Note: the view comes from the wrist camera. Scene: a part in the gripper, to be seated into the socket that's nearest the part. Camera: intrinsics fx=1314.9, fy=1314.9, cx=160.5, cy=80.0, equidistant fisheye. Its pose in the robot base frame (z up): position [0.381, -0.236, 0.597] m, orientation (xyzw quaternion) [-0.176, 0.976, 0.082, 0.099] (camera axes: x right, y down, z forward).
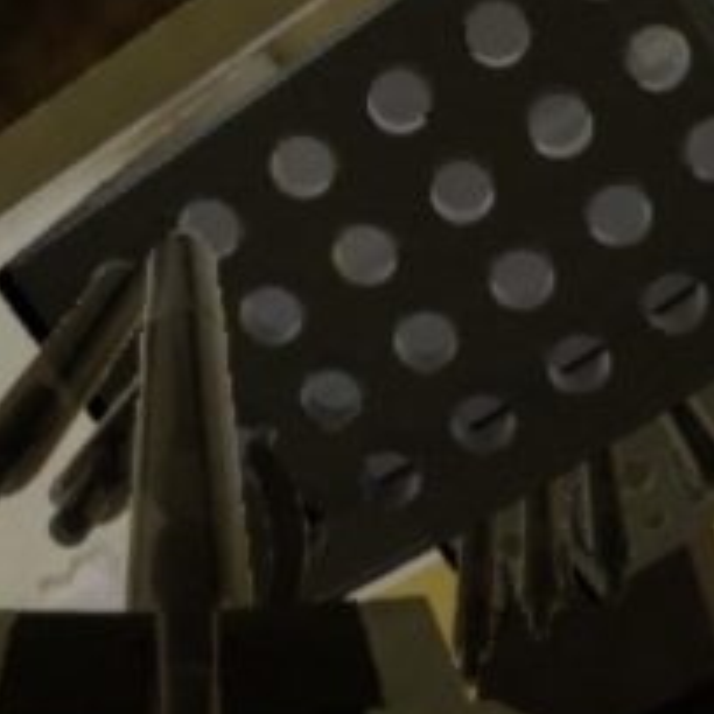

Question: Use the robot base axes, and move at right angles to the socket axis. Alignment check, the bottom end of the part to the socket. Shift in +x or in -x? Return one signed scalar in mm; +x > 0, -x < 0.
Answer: -2

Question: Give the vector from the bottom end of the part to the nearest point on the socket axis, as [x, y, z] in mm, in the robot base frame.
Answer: [-2.3, 1.7, 0.0]

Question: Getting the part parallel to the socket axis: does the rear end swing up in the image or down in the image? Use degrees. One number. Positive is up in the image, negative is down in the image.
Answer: 1

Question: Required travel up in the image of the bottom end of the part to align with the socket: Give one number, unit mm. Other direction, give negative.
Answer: -2

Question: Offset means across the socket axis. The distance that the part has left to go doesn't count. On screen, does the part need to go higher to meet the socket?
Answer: No

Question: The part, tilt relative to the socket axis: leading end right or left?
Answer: left

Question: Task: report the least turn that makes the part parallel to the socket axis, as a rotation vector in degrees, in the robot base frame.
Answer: [-4, 12, 0]

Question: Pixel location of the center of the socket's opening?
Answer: (208, 230)

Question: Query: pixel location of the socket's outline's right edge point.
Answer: (239, 231)

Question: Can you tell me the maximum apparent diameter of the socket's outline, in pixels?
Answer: 61

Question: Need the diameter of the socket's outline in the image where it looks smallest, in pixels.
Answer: 58

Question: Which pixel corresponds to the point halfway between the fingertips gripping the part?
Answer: (190, 682)

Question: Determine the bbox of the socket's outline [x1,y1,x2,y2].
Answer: [178, 200, 239, 259]

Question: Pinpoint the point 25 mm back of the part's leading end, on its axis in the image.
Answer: (182, 280)

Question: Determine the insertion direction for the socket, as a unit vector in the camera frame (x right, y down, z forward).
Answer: [0.22, -0.13, 0.97]

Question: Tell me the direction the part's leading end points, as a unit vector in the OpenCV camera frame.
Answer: [0.01, -0.14, 0.99]

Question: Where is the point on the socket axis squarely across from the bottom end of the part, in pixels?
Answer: (191, 252)

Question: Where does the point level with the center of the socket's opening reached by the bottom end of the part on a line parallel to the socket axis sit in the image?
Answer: (200, 216)
